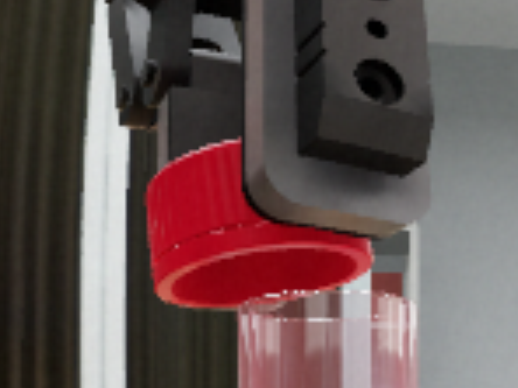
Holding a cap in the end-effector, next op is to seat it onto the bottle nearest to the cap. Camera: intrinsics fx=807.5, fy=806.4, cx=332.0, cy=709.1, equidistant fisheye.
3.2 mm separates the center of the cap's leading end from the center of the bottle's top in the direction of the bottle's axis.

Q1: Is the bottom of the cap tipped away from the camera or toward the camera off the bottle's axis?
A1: toward

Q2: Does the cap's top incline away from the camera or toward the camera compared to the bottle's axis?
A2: away

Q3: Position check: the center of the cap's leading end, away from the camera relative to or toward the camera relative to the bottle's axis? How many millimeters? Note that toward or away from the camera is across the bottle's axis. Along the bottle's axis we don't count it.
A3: Can't tell exactly from this view: somewhere between 12.0 mm toward and 0.0 mm. I'd look again from closer, or from another side.

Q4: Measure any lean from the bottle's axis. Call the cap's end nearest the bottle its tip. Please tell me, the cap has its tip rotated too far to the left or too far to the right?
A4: Too far to the right.

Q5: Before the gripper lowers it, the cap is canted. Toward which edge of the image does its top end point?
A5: Left

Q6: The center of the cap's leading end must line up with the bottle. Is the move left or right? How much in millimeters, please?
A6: right, 8.6 mm

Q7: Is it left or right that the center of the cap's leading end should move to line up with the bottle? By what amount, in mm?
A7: right, 8.6 mm
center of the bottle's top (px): (327, 305)
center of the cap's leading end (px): (264, 278)
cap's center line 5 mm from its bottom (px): (259, 244)
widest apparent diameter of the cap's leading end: 221 px
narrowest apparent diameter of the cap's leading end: 58 px
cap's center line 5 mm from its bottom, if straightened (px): (264, 243)
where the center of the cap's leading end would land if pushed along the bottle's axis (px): (264, 300)
